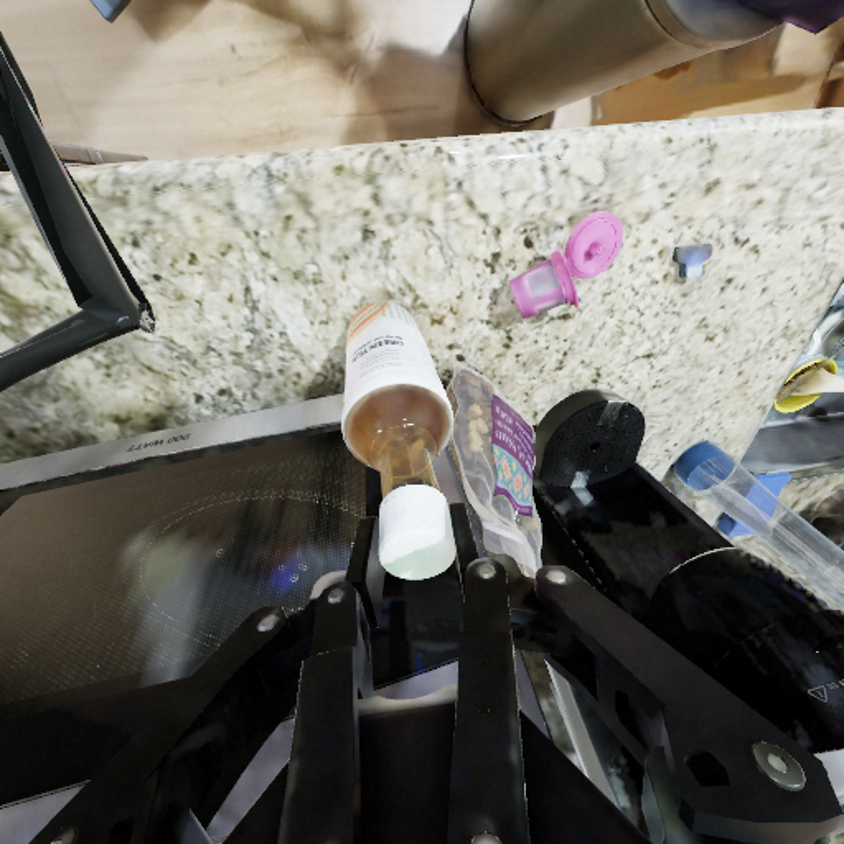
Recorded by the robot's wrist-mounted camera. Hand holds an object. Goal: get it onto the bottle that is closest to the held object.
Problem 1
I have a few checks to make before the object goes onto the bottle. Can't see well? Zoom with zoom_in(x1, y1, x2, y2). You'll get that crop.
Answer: zoom_in(310, 400, 480, 570)
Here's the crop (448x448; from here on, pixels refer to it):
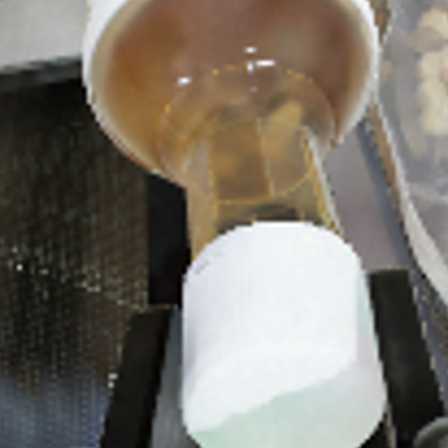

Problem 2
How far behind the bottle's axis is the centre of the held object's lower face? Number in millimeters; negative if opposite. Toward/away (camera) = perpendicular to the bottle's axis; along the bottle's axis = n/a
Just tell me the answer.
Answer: 4

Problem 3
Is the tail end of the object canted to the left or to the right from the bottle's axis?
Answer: left
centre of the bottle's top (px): [270, 254]
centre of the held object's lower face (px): [274, 288]
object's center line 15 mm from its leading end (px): [277, 363]
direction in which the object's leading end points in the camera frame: [-0.06, -0.56, 0.82]
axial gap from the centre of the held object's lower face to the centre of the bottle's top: 4 mm
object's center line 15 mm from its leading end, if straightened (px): [287, 362]
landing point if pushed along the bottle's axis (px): [271, 270]
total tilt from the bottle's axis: 6 degrees
